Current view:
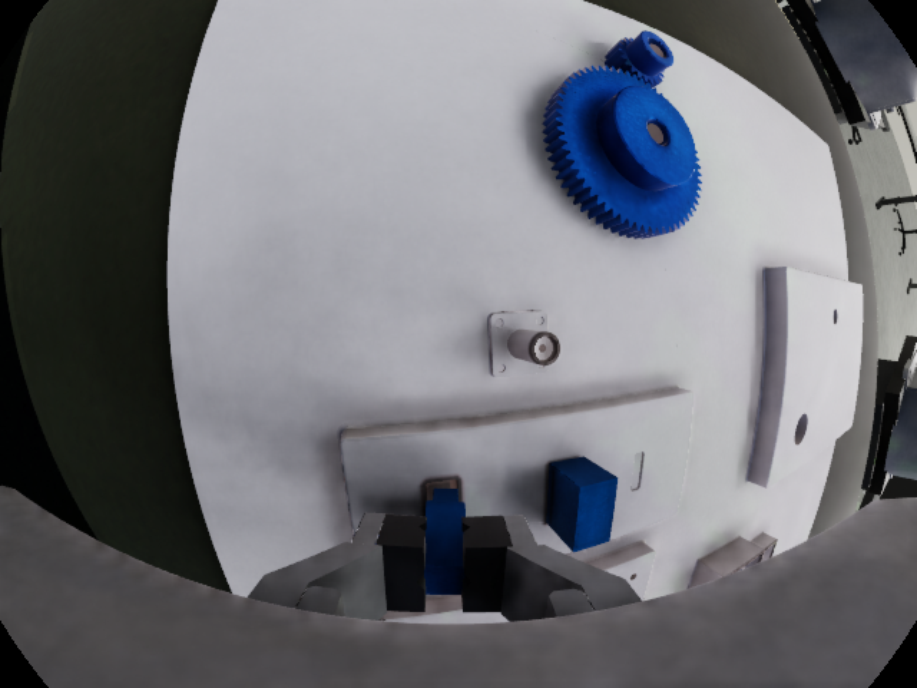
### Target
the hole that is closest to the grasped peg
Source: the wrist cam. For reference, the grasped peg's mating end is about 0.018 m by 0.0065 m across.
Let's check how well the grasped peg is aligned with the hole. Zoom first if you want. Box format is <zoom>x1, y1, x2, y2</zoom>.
<zoom>370, 410, 550, 590</zoom>
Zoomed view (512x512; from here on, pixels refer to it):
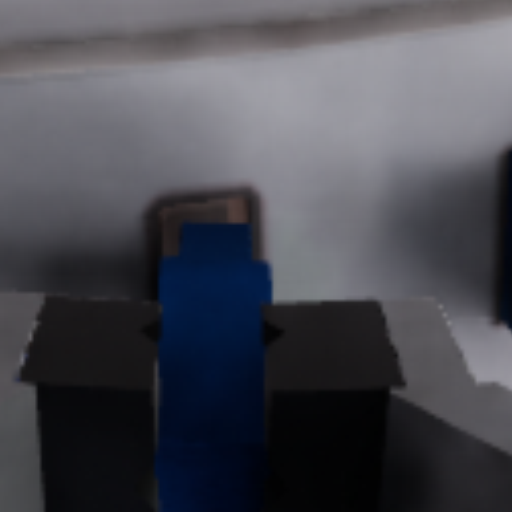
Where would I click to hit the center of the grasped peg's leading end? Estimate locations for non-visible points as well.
(215, 299)
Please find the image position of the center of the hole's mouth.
(210, 292)
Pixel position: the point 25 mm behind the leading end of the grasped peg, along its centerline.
(215, 476)
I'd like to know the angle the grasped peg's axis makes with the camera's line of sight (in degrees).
35°
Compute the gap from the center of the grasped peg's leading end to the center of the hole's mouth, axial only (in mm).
1.2 mm
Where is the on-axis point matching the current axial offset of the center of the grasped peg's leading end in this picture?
(212, 298)
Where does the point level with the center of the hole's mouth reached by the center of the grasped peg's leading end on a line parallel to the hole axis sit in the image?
(213, 292)
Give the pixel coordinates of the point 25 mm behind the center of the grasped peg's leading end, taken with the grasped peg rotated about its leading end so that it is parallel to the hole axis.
(278, 459)
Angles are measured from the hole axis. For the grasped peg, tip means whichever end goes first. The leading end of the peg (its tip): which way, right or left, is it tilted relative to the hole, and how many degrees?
Right, 12°
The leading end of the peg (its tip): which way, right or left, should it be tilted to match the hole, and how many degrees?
Left, 12°
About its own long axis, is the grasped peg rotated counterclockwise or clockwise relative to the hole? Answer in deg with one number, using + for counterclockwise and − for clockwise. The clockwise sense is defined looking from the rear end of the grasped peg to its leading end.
-3
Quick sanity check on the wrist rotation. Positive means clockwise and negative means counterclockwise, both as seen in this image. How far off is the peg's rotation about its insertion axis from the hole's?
3°
